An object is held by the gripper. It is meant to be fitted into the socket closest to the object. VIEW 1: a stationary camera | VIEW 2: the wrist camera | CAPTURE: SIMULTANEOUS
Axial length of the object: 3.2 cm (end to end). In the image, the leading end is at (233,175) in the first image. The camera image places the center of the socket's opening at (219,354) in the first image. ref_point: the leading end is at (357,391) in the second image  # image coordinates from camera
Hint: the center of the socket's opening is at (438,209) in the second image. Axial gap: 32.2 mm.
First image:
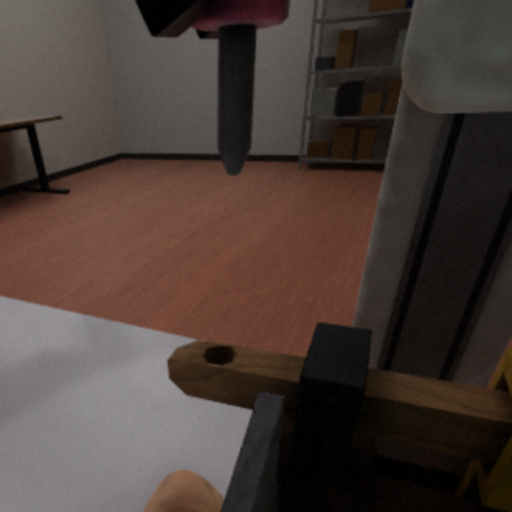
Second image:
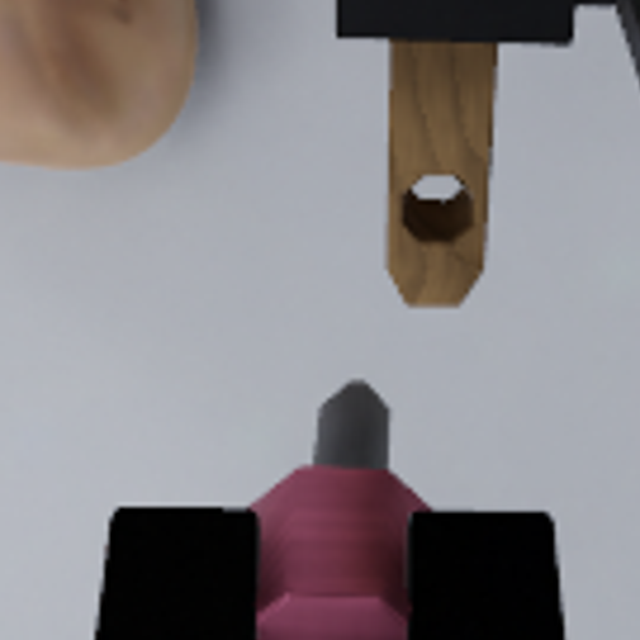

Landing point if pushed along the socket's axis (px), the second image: (365,201)
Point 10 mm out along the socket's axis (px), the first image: (219,310)

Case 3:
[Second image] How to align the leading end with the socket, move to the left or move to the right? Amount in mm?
6.4 mm right

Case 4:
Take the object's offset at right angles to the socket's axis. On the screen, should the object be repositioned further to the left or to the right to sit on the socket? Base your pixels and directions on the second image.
It should be repositioned further to the right.
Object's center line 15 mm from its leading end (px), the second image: (346,510)
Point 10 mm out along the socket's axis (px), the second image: (440,260)
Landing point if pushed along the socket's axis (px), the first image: (232,339)
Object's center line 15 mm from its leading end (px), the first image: (236,62)

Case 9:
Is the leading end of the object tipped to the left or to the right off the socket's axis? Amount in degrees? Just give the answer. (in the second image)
1° right
